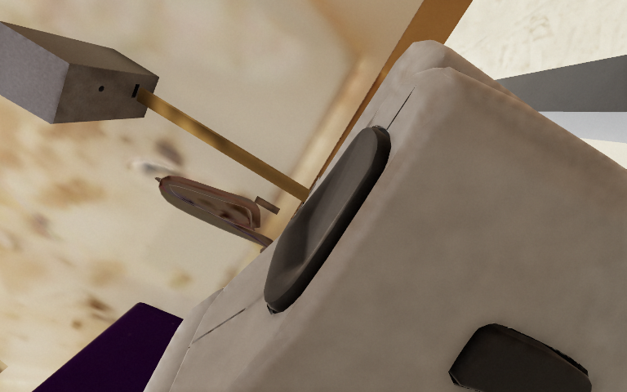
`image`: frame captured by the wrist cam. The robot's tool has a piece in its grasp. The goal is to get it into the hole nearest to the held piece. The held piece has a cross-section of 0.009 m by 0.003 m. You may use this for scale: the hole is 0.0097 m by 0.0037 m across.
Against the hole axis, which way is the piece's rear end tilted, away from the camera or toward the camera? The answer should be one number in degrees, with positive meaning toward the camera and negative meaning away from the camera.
1
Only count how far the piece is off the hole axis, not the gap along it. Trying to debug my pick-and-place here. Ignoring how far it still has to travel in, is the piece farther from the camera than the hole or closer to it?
Closer
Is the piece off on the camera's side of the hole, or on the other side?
the camera's side
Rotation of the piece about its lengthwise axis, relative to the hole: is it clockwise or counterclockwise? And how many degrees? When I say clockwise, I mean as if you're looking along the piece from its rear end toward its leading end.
Hard to tell from this view: somewhere between 17° clockwise and 11° counterclockwise. A closer look or another angle would help.
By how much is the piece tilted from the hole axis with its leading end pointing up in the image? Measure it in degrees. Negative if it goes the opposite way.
0
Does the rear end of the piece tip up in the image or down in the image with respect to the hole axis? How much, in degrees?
0°
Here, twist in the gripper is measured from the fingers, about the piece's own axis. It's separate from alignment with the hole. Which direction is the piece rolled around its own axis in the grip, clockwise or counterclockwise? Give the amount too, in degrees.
Hard to tell from this view: probably between 16° clockwise and 12° counterclockwise. A closer look or another angle would help.
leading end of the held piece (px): (139,94)
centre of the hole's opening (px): (135,91)
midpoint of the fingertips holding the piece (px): (317,200)
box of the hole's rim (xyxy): [131, 84, 139, 97]
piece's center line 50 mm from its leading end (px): (207,135)
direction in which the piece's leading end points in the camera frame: [-0.85, -0.52, -0.08]
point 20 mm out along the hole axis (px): (162,107)
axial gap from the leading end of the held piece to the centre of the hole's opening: 5.1 mm
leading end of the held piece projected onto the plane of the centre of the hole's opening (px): (132,89)
